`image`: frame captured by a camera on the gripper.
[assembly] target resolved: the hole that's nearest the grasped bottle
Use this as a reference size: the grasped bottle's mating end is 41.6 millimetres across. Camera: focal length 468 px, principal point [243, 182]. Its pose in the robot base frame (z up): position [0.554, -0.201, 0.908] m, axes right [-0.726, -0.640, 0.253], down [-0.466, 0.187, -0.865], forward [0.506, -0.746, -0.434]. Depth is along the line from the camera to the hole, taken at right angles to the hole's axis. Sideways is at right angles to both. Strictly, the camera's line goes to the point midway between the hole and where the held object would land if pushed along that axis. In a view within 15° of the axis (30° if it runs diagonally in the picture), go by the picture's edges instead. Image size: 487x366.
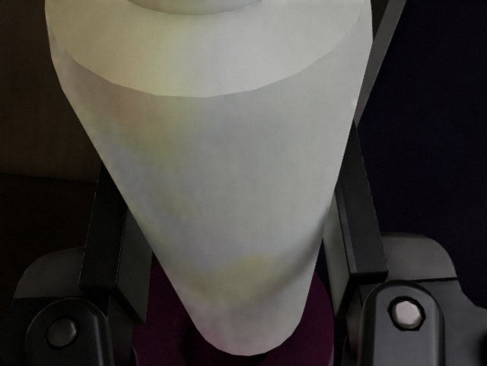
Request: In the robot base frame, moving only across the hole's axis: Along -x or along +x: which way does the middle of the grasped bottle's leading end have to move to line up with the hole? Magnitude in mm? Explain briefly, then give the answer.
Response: Move right ≈ -11.3 mm, along [-0.45, -0.74, 0.50]
Move to the far side ≈ 3.4 mm, along [0.89, -0.37, 0.25]
x: -11.3 × -0.45 + 3.4 × 0.89 = 8.1 mm
So: 8.1 mm +x
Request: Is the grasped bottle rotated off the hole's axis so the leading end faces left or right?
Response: left
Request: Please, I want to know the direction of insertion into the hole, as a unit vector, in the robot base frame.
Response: [0.00, -0.56, -0.83]
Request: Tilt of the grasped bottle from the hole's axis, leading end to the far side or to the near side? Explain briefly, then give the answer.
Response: If it were straight, the grasped bottle would be seen about 26° from end-on
It's seen about 16° from end-on
Its back end leans 26 - 16 = 10° to the near side, so its leading end points to the far side
So: far side
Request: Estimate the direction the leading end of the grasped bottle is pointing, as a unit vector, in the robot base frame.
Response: [0.18, -0.58, -0.80]
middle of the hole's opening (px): [225, 322]
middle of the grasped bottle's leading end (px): [247, 295]
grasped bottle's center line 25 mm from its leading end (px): [244, 272]
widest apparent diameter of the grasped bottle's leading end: 117 px
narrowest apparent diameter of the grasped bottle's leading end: 112 px
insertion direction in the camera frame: [0.14, 0.62, 0.77]
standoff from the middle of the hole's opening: 21.2 mm
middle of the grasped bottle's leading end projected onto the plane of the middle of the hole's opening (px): [254, 319]
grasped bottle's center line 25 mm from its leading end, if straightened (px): [236, 262]
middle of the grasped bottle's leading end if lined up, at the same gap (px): [214, 300]
